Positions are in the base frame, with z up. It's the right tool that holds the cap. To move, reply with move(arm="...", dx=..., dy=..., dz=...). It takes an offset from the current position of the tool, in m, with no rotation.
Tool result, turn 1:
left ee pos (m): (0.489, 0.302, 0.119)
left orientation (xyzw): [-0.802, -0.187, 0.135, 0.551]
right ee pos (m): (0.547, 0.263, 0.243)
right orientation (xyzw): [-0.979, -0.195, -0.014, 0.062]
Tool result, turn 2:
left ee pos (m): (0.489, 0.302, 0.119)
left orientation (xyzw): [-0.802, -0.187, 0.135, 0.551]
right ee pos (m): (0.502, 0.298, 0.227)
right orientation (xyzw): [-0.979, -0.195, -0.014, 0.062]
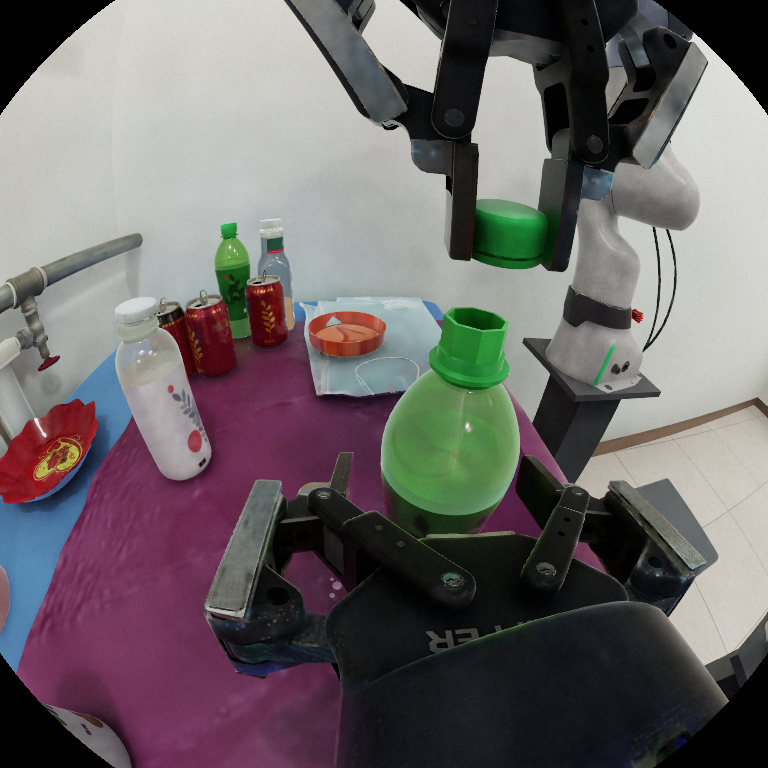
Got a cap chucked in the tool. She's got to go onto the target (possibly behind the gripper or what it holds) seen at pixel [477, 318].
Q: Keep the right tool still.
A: move(arm="right", dx=0.000, dy=0.000, dz=0.000)
